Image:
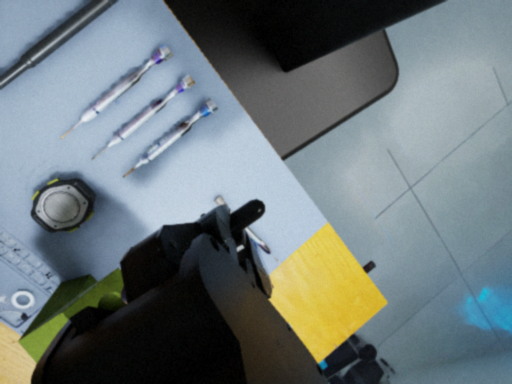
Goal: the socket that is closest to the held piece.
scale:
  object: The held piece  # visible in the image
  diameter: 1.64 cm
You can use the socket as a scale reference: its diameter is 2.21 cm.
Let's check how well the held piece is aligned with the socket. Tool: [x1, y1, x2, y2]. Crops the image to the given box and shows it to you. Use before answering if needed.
[70, 270, 170, 370]
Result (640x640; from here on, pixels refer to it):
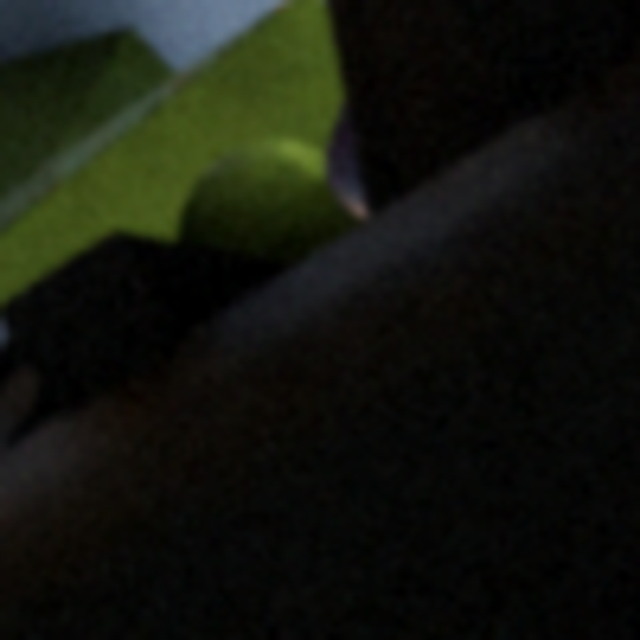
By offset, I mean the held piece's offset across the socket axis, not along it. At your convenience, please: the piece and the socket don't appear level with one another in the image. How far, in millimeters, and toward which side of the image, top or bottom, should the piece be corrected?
Toward the bottom, 2.0 mm
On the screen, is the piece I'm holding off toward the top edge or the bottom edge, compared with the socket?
top
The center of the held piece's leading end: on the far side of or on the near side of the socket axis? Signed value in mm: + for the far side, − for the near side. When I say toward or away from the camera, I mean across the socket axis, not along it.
-3.1
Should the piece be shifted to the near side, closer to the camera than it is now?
No
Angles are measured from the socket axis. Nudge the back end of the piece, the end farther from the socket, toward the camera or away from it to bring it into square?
Toward the camera
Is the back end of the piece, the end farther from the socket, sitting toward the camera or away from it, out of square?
Away from it
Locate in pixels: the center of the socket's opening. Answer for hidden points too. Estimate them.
x=281, y=246
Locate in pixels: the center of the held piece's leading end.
x=352, y=180
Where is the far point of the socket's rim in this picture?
x=364, y=195
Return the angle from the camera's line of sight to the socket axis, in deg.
36°
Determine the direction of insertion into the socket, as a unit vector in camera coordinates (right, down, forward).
[-0.77, 0.50, 0.40]
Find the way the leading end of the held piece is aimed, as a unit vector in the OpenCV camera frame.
[-0.82, 0.57, 0.03]
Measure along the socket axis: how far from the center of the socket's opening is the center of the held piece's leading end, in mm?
18.0 mm
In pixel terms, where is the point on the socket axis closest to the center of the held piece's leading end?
x=386, y=183
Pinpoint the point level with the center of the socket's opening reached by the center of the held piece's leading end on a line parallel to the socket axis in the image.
x=247, y=243
